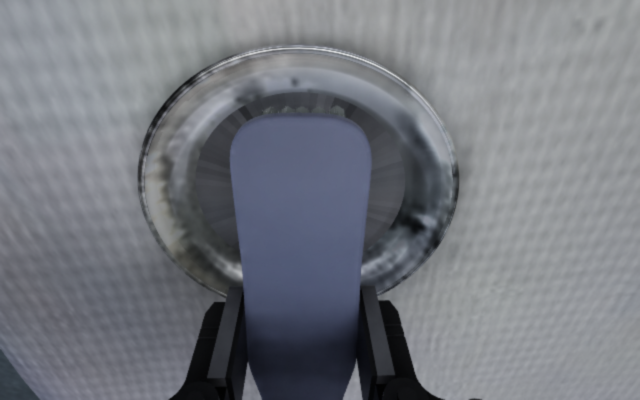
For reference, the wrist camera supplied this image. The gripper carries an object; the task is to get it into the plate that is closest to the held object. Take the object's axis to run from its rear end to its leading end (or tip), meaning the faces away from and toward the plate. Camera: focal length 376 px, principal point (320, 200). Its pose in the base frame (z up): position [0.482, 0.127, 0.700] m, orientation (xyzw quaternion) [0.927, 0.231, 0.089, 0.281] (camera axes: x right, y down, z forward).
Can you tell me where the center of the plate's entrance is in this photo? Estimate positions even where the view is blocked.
(300, 210)
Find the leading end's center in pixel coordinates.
(303, 222)
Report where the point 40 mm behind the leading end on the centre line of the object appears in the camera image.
(302, 291)
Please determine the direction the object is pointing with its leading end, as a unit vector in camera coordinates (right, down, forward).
[-0.03, -0.44, 0.90]
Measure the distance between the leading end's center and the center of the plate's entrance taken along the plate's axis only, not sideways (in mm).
18 mm
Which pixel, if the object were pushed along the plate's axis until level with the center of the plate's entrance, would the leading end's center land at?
(303, 196)
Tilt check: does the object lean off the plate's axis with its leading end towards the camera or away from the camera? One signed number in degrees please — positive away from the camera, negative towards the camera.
8
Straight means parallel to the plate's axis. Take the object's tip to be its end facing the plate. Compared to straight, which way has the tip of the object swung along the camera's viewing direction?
Away from the camera
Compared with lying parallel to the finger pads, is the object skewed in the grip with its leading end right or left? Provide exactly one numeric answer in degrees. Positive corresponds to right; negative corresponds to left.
0
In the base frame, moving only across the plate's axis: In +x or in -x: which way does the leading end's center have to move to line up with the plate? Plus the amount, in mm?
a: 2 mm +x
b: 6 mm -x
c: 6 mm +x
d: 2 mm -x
a
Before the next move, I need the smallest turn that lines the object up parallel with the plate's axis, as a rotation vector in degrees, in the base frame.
[7, 4, 0]
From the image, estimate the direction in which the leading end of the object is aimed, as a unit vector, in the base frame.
[0.07, -0.12, -0.99]
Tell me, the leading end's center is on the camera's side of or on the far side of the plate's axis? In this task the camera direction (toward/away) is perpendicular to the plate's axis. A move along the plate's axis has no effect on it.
Camera's side
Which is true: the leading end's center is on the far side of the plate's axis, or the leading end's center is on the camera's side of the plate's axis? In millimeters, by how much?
Camera's side, 7 mm
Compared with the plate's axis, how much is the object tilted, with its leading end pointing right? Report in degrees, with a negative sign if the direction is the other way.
0
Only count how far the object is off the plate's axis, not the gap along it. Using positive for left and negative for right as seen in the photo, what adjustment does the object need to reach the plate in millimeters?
+1 mm
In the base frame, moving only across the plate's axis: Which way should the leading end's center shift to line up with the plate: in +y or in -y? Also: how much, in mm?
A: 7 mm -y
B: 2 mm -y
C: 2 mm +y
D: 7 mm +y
A
